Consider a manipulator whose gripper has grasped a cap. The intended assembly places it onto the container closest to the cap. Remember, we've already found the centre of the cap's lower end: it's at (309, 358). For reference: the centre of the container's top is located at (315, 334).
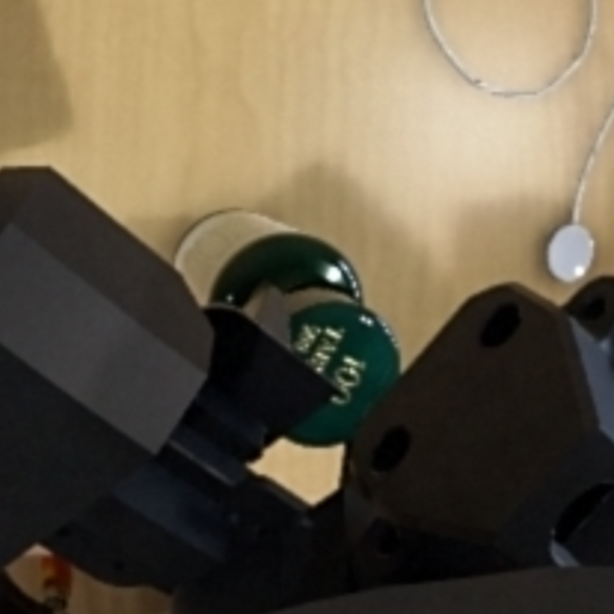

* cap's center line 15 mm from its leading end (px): (328, 375)
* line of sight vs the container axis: 24.3 degrees
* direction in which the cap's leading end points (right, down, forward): [-0.25, -0.09, 0.97]
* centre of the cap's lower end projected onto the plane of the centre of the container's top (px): (306, 355)
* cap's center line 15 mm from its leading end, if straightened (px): (328, 374)
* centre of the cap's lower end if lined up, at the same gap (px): (319, 337)
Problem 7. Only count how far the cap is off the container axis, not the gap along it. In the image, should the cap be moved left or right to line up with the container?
Right
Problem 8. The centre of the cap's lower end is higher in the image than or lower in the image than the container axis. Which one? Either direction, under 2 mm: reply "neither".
lower
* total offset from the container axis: 6.4 mm
